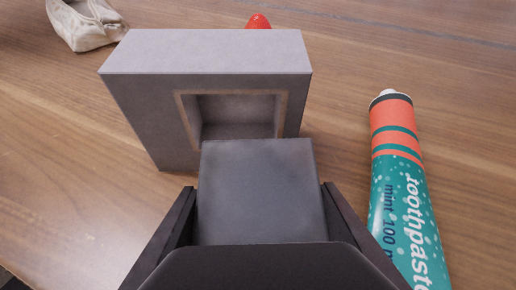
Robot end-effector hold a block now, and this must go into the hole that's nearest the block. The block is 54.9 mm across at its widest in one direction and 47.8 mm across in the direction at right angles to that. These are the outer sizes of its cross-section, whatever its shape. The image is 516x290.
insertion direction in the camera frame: [-0.02, -0.78, 0.63]
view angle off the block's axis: 65°
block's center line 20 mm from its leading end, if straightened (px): (258, 189)
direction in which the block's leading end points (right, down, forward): [-0.03, -0.87, 0.49]
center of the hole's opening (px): (234, 125)

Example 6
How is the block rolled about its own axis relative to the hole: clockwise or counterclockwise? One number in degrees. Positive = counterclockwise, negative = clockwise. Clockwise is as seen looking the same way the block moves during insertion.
1
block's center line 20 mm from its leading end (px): (258, 192)
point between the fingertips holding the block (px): (259, 206)

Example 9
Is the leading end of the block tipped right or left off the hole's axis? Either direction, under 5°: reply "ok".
ok

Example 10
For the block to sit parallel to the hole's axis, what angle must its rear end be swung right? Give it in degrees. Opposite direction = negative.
-1
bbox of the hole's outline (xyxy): [179, 93, 282, 149]
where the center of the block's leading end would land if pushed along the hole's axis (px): (257, 129)

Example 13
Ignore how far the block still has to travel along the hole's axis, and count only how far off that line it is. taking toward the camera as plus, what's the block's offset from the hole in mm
-3 mm

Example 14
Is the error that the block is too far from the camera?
Yes
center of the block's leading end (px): (257, 159)

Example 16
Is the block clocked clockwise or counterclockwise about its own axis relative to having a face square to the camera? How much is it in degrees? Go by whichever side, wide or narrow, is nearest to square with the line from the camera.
0°
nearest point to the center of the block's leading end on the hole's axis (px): (232, 155)

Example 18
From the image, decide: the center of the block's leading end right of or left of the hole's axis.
right

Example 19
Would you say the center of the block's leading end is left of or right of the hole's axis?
right

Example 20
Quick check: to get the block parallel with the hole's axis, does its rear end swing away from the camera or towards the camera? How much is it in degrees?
10° towards

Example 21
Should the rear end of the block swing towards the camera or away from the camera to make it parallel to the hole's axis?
towards
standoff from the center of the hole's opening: 24 mm
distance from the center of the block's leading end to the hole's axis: 15 mm
